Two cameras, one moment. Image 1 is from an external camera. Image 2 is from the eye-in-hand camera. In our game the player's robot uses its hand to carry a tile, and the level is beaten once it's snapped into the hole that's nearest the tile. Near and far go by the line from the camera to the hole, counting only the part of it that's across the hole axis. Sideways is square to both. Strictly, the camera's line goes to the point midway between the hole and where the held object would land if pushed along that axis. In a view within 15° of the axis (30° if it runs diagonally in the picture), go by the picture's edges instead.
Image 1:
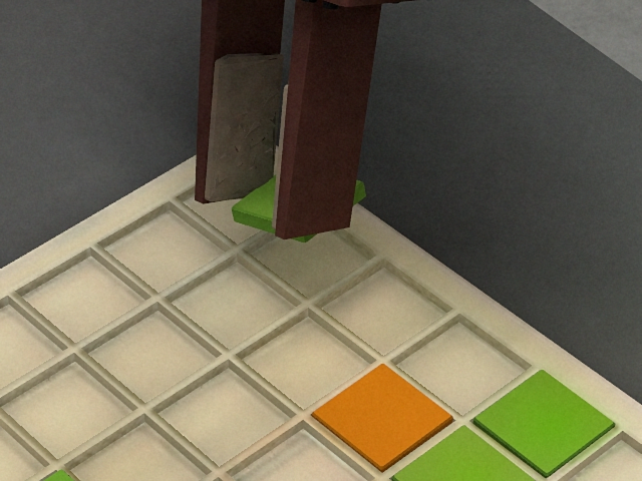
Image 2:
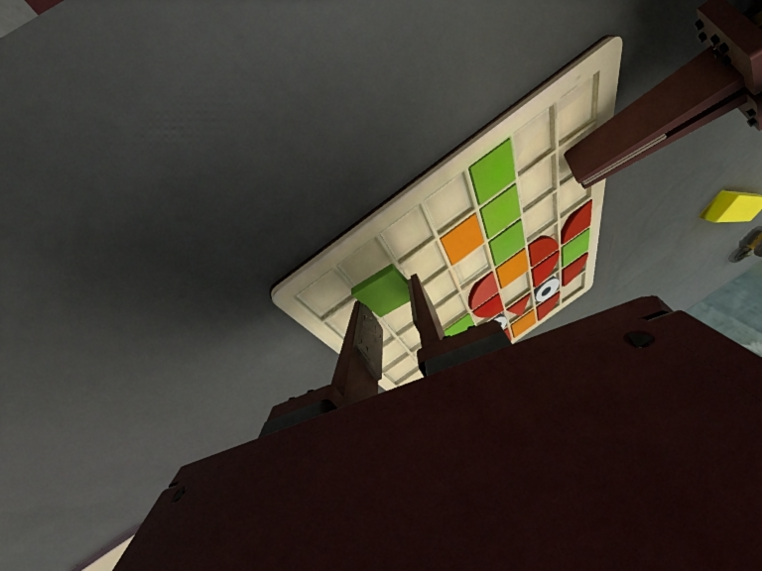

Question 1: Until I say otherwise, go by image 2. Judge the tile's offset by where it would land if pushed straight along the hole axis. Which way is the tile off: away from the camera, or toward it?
away

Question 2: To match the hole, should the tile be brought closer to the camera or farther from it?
Closer

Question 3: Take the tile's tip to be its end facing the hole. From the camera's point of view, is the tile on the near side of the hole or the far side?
The far side.

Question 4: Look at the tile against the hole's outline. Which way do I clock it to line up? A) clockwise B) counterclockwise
A

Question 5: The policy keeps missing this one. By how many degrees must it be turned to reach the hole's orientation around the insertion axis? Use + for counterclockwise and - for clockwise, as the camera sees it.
-9°

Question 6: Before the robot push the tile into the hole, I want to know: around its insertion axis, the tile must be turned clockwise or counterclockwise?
Clockwise

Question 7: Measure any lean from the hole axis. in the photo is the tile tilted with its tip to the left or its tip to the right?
right

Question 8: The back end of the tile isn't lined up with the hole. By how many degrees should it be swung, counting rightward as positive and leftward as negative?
+16°

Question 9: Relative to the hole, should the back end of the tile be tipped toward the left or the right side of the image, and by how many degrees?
Toward the right side, 16 degrees
